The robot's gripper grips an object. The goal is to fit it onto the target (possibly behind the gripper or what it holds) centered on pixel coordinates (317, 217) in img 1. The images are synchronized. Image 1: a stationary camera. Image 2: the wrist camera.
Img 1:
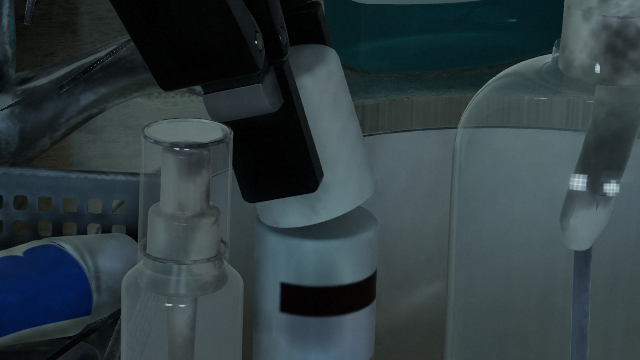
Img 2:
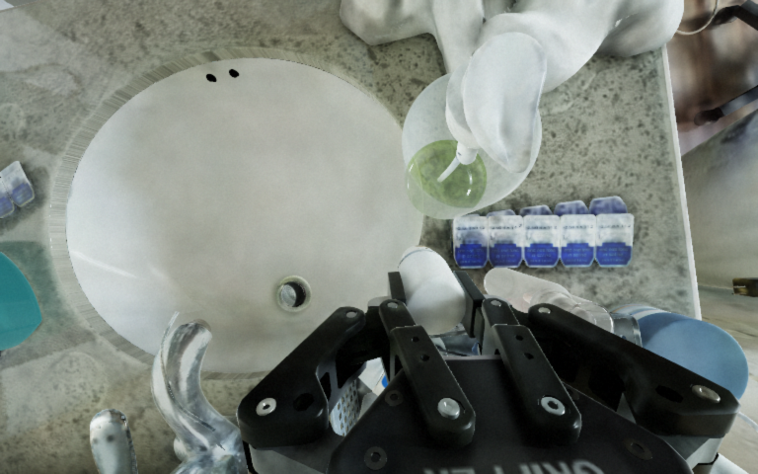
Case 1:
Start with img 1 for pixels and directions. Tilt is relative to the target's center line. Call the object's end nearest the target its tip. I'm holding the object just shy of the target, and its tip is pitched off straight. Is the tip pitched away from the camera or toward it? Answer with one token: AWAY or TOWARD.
AWAY

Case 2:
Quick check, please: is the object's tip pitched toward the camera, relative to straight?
No

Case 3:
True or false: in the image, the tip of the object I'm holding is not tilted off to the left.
True

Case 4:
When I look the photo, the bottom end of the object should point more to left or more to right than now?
left
